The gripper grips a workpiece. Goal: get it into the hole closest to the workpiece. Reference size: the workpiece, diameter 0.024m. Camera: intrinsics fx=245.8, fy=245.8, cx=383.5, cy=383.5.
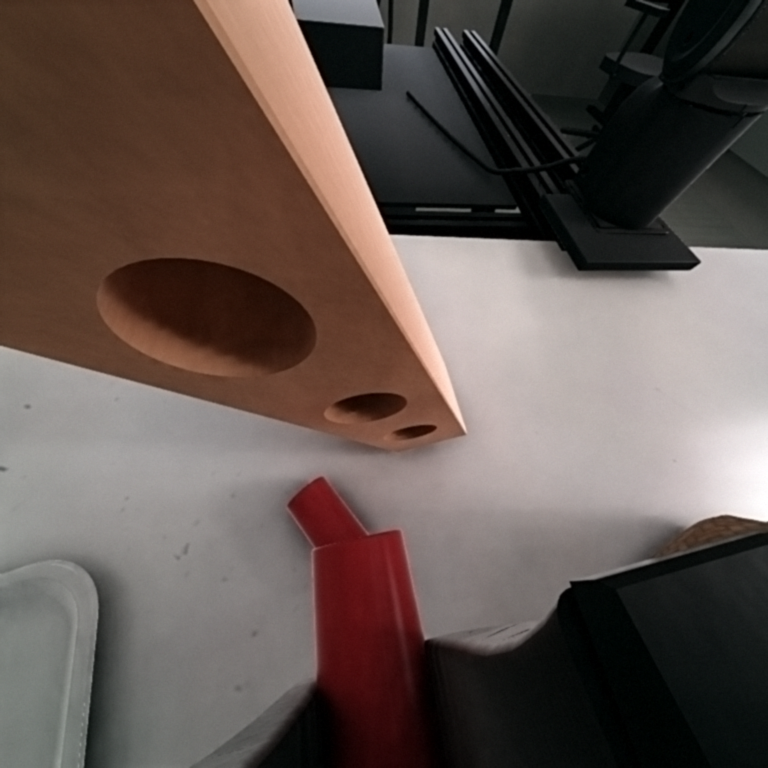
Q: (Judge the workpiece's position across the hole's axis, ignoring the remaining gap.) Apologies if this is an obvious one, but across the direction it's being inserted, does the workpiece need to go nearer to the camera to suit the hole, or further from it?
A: nearer
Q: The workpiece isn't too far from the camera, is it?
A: Yes, it is.
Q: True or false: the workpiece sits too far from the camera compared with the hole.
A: True
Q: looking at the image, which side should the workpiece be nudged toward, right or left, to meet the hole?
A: right
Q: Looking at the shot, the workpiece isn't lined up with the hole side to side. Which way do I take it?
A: Right
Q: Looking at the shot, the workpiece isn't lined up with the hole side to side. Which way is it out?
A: Left
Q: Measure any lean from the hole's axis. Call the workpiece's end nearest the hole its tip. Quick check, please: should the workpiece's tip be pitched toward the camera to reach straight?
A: Yes
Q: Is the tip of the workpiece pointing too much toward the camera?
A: No
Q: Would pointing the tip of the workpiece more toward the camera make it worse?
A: No
